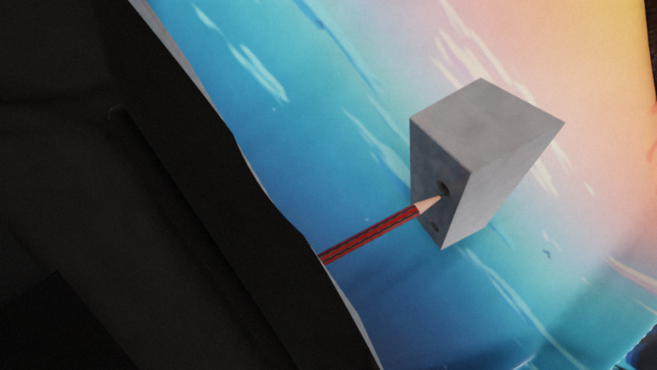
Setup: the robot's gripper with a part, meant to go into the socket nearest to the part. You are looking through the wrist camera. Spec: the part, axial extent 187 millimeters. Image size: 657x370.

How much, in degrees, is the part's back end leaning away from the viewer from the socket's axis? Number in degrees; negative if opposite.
-1
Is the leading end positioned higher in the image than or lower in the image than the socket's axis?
lower
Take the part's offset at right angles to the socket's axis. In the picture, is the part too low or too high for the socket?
It's too low in the picture.
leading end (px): (446, 193)
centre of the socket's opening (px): (443, 188)
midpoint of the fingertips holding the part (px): (292, 267)
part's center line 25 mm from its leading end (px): (406, 214)
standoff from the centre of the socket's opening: 0.0011 m
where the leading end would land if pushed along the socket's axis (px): (447, 192)
